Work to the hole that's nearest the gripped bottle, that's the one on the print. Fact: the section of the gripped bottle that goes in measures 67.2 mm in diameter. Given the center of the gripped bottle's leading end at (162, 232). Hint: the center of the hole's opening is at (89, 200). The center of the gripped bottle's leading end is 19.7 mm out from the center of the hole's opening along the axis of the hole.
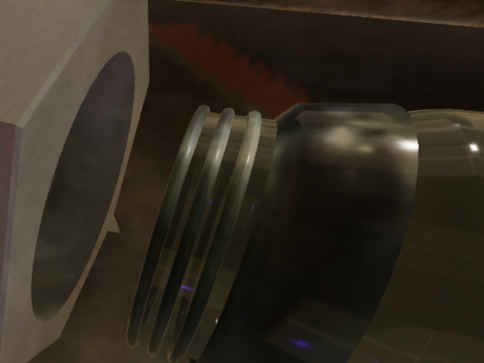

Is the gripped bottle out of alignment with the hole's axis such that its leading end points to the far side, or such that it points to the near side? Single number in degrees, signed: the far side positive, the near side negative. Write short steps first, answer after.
Leading end at (162, 232)
50 mm back along its center line: (408, 293)
If it were straight, that would be at (396, 303)
The difference has a component of 7.0 px to the near side
At about 3.0 px/mm, that's 7.0 / 3.0 = 2.3 mm
Its back end leans asin(2.3 / 50) = 3° that way, so its leading end points to the far side
Answer: 3

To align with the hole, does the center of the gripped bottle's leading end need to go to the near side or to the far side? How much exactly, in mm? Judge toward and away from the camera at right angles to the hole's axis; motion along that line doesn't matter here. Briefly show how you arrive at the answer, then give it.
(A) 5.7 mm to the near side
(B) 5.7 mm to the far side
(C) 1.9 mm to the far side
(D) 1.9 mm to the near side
Leading end at (162, 232), hole at (89, 200)
Gap along the axis ≈ 19.7 mm
Pushed straight in, it lands at (90, 210)
Its miss has a component of 4.4 px to the far side
Scale that way ≈ 0.77 px/mm
Offset = 4.4 / 0.77 = 5.7 mm
Answer: A

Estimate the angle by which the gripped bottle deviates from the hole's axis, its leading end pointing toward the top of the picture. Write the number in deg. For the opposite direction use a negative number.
-3

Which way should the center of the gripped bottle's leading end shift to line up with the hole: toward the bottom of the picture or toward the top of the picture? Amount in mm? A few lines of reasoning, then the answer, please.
Leading end at (162, 232), hole at (89, 200)
Gap along the axis ≈ 19.7 mm
Pushed straight in, it lands at (90, 210)
Its miss has a component of 10.0 px toward the bottom of the picture
Scale that way ≈ 3.75 px/mm
Offset = 10.0 / 3.75 = 2.7 mm
Answer: Up, 2.7 mm
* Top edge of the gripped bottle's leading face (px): (199, 110)
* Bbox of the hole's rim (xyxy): [31, 51, 134, 322]
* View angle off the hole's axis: 78 deg
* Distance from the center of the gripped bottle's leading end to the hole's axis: 6.3 mm
